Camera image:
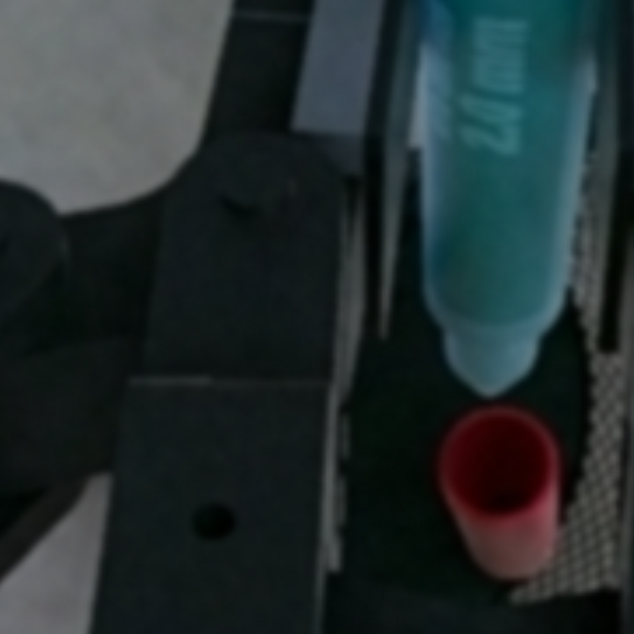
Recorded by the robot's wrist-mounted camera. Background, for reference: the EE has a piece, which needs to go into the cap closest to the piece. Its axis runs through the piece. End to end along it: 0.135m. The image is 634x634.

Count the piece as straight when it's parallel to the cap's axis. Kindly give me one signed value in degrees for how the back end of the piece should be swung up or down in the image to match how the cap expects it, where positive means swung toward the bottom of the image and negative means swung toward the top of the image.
+2°
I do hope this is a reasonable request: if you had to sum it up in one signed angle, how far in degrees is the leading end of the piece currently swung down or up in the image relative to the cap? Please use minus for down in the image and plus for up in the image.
-2°
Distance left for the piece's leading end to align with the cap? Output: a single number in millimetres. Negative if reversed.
0.3
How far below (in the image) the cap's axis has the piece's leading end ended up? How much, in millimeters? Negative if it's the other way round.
-2.4
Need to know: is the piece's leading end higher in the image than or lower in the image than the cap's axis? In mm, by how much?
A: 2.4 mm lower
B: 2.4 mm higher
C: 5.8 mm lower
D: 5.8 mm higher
B
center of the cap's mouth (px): (498, 464)
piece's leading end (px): (488, 384)
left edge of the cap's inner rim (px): (448, 465)
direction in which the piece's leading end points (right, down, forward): [-0.04, 0.48, 0.88]
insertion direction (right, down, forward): [0.03, 0.44, 0.90]
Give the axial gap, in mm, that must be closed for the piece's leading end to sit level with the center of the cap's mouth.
Hard to tell from nearly end-on: probably 26 to 60 mm. A side view would settle it.
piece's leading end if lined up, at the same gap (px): (486, 403)
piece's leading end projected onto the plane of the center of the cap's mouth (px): (500, 447)
